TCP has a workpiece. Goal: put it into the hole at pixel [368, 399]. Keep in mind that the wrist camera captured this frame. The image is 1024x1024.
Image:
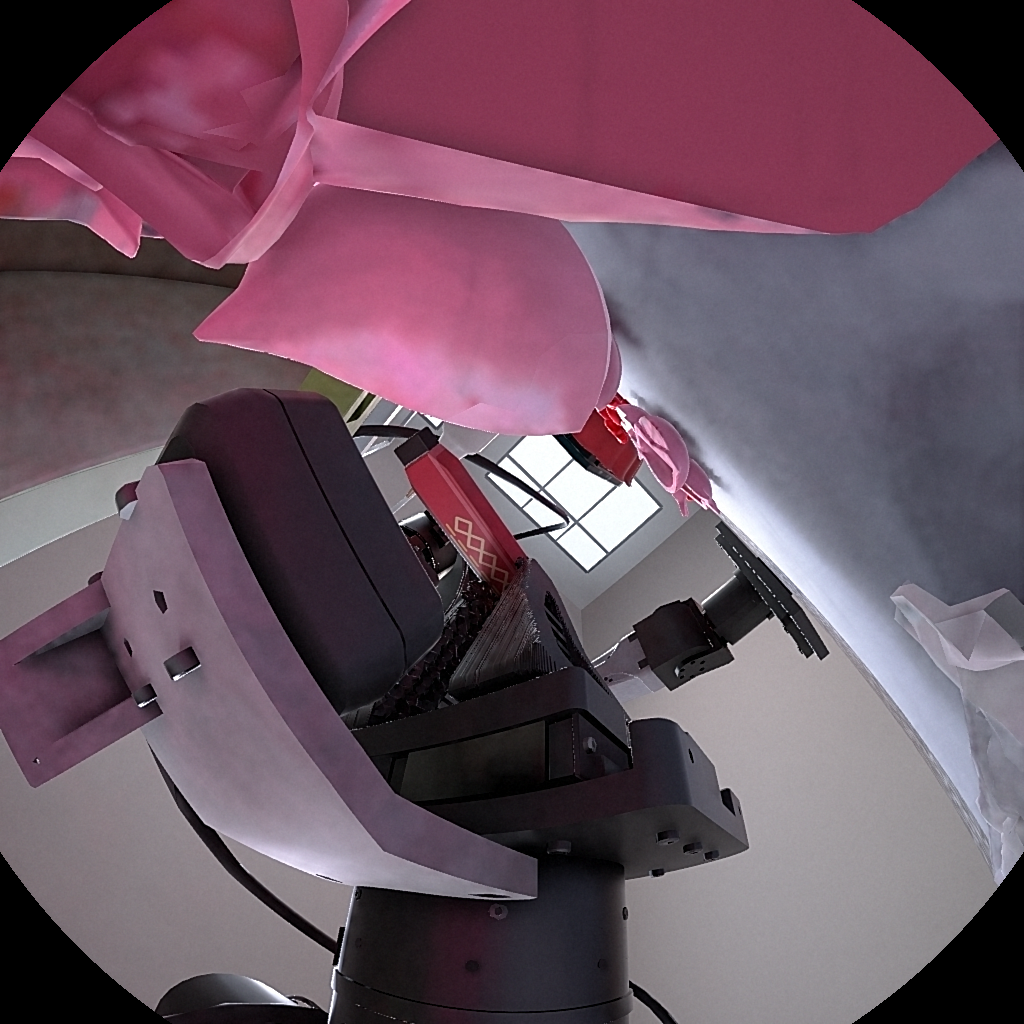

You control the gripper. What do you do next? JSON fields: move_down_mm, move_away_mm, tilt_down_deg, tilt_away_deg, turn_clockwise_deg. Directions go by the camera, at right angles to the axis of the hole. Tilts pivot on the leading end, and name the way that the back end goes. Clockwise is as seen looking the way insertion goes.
{"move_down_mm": -0.1, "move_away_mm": -12.3, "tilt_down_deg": -12, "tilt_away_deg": -7, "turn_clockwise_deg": 20}
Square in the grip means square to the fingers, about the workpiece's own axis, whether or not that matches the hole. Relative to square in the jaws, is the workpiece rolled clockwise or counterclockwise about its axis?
Counterclockwise
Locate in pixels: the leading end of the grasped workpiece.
[409, 437]
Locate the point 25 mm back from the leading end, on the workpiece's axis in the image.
[453, 498]
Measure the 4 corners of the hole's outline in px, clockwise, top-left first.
[381, 376], [392, 375], [358, 419], [344, 424]
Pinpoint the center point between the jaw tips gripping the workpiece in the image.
[515, 580]
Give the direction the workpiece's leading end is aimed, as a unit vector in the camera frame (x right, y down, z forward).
[-0.55, -0.79, -0.27]
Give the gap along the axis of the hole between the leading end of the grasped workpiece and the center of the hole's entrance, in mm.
16
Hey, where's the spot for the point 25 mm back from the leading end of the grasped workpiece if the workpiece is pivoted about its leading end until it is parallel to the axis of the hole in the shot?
[465, 489]
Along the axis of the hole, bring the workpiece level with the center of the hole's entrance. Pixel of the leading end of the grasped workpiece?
[375, 405]
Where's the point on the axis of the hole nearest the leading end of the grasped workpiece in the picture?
[406, 433]
